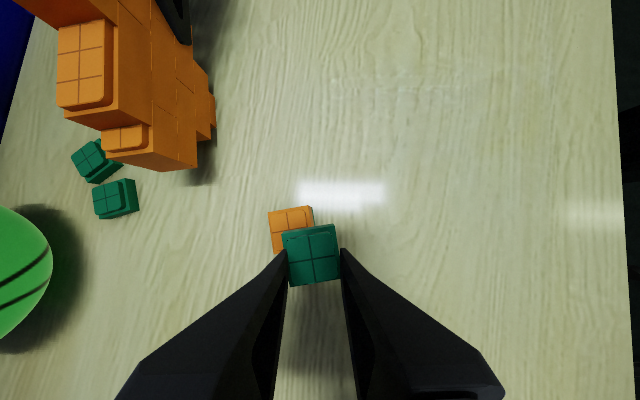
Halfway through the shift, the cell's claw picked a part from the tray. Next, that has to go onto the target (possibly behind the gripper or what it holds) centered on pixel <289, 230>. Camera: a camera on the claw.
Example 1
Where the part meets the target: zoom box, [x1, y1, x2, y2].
[220, 180, 370, 330]
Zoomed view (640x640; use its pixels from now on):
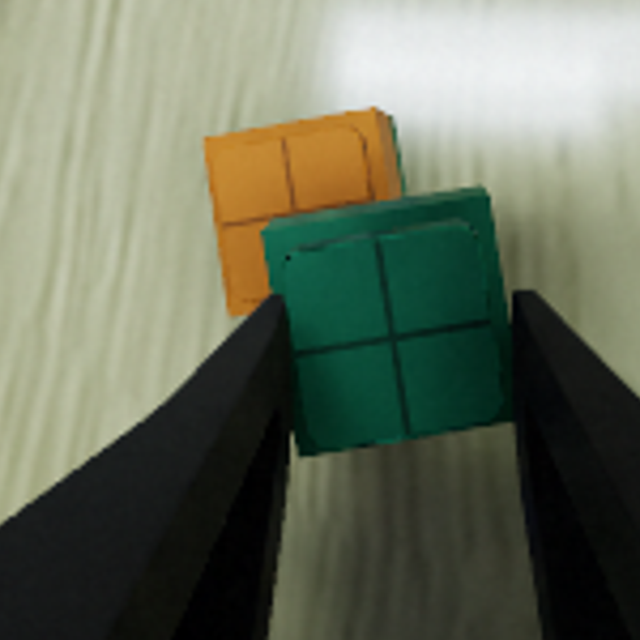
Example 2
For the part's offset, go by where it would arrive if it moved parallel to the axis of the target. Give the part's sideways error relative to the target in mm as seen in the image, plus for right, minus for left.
+19.0 mm
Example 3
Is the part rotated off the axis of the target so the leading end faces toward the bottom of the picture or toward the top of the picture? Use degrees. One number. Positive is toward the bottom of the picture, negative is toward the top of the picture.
-6.3
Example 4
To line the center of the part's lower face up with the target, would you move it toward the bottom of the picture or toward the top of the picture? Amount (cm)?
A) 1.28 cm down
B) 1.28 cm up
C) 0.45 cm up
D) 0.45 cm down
B
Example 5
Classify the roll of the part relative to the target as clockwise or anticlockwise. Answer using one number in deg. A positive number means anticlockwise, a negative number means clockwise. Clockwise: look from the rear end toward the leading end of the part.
-1.1
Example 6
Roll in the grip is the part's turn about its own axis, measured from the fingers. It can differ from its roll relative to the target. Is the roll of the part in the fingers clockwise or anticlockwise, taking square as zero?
Anticlockwise
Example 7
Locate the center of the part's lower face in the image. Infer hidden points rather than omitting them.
(394, 307)
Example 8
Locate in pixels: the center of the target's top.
(294, 213)
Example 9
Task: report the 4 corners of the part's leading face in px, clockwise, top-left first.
(271, 218), (483, 184), (516, 394), (305, 430)
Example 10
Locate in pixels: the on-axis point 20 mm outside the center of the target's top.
(262, 221)
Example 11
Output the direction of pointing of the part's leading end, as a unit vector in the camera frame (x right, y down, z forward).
[-0.03, -0.01, 1.00]
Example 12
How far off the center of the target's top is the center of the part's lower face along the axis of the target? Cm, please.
Can't tell exactly when looking along the axis: roughly 0.40 to 2.00 cm. A side view would settle it.
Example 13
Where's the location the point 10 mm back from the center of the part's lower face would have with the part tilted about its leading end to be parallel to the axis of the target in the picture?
(385, 319)
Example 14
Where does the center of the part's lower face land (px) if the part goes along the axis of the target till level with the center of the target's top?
(405, 291)
